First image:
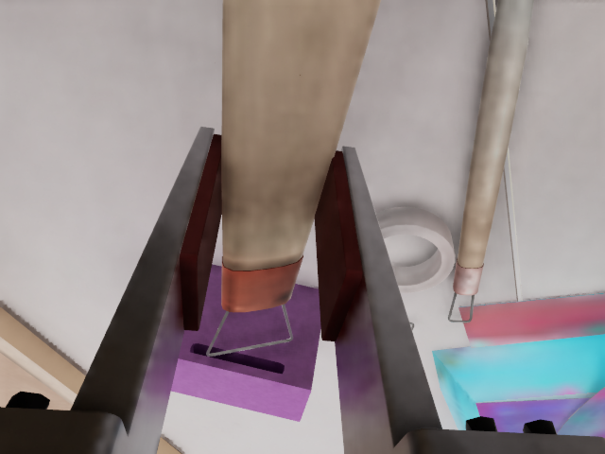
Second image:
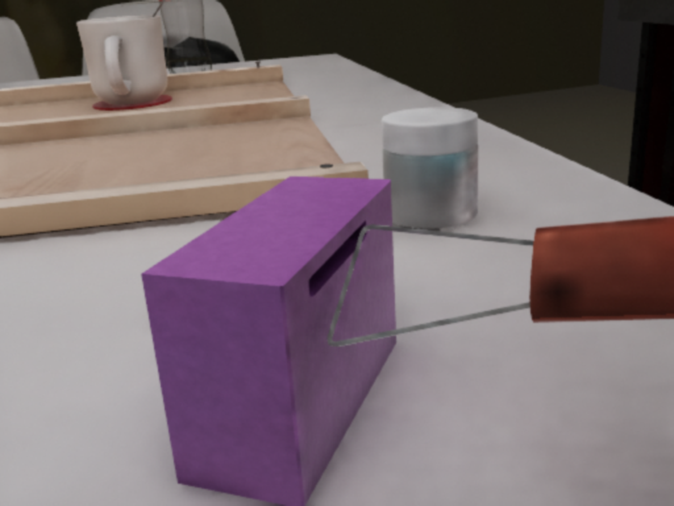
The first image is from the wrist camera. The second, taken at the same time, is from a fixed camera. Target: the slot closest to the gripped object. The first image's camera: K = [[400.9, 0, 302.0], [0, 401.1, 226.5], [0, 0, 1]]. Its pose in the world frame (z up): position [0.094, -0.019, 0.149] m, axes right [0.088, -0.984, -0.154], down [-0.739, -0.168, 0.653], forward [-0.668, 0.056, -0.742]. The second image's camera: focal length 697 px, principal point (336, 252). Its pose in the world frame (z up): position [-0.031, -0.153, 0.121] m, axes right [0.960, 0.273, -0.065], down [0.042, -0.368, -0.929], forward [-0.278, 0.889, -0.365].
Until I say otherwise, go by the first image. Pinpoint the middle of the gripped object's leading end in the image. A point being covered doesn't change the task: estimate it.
(250, 348)

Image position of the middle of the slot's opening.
(237, 358)

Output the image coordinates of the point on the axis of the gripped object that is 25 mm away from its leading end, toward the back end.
(254, 326)

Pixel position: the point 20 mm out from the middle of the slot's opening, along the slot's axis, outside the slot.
(239, 335)

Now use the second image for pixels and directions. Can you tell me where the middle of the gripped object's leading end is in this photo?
(344, 281)

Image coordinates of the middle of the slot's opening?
(340, 255)

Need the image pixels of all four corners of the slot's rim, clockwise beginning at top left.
(366, 219), (367, 236), (309, 300), (308, 279)

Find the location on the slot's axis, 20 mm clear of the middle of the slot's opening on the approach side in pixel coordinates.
(414, 261)

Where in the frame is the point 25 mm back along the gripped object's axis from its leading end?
(437, 276)

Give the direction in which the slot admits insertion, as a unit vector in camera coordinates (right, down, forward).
[-0.94, -0.07, 0.34]

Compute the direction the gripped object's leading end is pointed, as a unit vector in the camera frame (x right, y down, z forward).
[-0.90, 0.07, 0.42]

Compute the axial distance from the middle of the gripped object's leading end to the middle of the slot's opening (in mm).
2.4

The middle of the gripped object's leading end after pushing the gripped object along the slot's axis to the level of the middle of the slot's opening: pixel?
(336, 281)

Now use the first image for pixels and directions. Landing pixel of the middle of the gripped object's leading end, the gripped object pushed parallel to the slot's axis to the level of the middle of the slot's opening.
(250, 350)

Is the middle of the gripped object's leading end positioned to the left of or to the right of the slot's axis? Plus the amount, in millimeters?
5.6 mm right

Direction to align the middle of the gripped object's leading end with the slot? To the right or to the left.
left

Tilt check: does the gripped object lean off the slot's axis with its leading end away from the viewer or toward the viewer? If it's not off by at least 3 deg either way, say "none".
away

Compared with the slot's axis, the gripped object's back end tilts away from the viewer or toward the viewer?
toward

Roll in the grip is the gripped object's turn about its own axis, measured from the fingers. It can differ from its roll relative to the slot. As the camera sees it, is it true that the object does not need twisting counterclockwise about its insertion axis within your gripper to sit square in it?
Yes

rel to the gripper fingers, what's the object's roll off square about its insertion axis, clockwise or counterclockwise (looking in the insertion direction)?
counterclockwise

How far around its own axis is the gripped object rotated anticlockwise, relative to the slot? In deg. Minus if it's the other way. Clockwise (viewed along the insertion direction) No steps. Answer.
25.7

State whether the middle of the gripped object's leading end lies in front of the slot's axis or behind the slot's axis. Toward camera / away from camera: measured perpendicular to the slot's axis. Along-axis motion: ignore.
behind

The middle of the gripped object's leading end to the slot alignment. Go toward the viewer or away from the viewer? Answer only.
toward

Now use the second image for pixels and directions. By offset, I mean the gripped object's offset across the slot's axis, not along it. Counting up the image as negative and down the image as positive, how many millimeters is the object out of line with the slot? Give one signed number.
+6.7 mm

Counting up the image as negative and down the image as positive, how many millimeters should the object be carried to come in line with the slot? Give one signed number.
-6.7 mm

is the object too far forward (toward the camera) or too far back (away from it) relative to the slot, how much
too far forward, 2.3 mm

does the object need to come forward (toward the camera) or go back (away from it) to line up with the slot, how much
back, 2.3 mm
